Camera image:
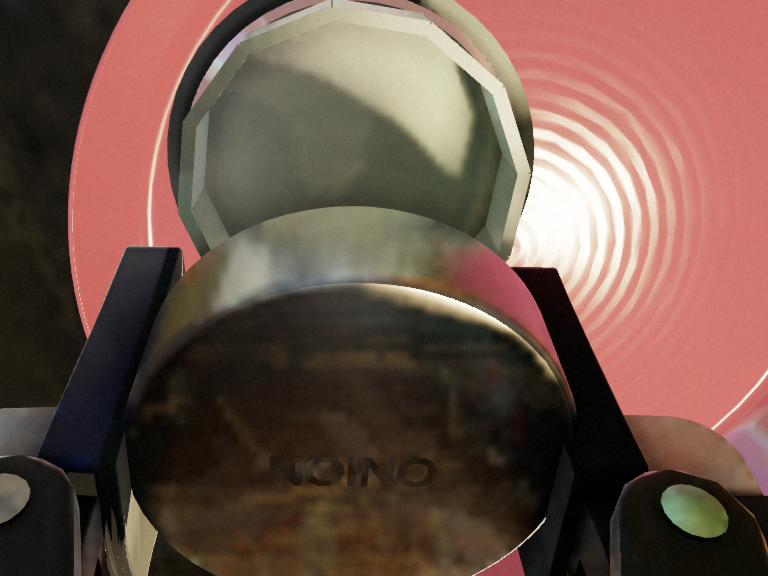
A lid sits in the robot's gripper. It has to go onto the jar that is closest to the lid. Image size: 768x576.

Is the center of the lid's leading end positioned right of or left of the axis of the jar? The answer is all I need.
Left

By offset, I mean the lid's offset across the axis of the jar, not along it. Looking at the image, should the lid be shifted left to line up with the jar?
No

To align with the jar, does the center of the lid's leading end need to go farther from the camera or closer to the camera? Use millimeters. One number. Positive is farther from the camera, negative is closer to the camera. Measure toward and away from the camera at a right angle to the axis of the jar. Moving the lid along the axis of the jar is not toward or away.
-19.4

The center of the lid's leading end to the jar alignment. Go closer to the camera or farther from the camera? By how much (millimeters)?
Closer, 19.4 mm

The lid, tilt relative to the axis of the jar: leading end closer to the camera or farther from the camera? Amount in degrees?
Closer, 8 degrees

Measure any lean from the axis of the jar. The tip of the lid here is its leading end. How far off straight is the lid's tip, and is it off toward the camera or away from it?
8°, toward the camera

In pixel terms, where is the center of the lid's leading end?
(351, 383)

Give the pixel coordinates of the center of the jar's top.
(354, 193)

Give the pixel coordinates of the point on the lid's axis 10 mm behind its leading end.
(353, 449)

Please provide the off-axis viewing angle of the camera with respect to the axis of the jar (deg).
18 degrees

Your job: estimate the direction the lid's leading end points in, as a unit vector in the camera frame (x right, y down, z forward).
[-0.05, -0.55, 0.84]

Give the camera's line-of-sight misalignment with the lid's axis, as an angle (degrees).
40 degrees

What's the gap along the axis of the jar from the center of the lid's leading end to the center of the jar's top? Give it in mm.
6.6 mm

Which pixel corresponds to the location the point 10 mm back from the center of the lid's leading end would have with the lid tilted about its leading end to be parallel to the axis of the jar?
(352, 437)

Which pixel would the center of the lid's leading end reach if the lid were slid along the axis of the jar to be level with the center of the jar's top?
(350, 353)
